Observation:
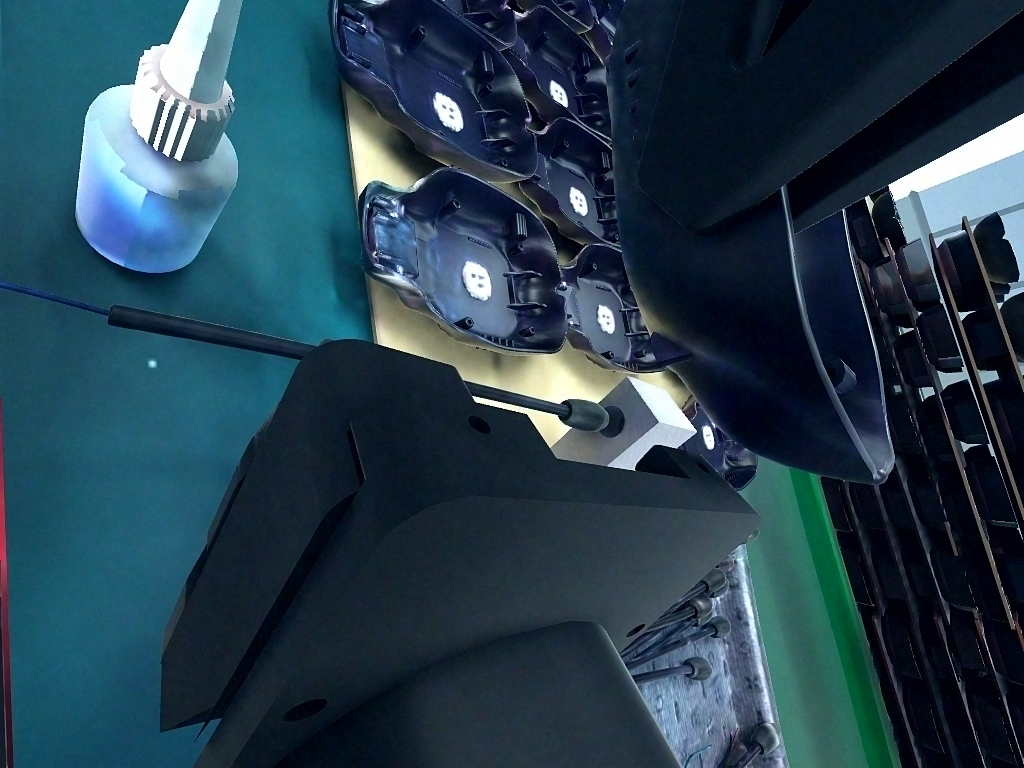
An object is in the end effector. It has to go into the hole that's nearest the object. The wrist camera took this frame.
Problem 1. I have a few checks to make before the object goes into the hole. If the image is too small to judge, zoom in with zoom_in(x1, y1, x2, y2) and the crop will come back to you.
zoom_in(500, 360, 640, 500)
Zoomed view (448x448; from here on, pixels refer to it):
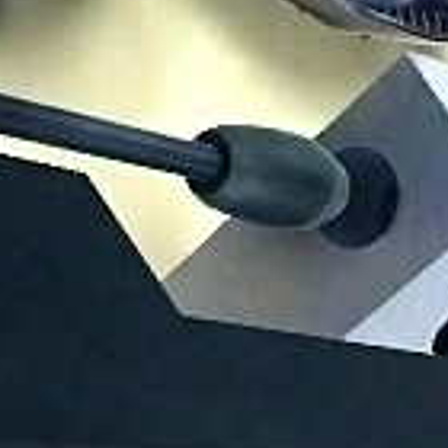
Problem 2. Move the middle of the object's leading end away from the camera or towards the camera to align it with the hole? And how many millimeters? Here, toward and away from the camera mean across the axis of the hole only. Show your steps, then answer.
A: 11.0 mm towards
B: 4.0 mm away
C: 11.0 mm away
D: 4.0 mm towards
Leading end at (323, 189), hole at (354, 197)
Gap along the axis ≈ 2.3 mm
Pushed straight in, it lands at (332, 191)
Its miss has a component of 22.1 px away from the camera
Scale that way ≈ 5.51 px/mm
Offset = 22.1 / 5.51 = 4.0 mm
Final answer: D
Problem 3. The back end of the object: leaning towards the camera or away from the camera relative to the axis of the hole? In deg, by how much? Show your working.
If it were straight, the object would be seen about 36° from end-on
It's seen about 36° from end-on
Its back end leans 36 - 36 = 0°
Final answer: 0 deg
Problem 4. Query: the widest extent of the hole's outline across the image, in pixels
103 px
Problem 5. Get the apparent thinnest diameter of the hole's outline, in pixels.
86 px
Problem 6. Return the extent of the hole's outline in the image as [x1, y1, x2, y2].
[311, 146, 398, 248]
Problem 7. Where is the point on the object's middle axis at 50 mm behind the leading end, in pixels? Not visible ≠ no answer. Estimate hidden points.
(95, 141)
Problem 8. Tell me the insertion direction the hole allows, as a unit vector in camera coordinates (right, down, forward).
[0.71, 0.19, 0.67]
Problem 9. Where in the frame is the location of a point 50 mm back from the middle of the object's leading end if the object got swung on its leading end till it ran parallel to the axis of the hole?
(97, 137)
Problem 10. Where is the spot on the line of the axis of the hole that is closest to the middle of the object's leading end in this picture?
(345, 195)
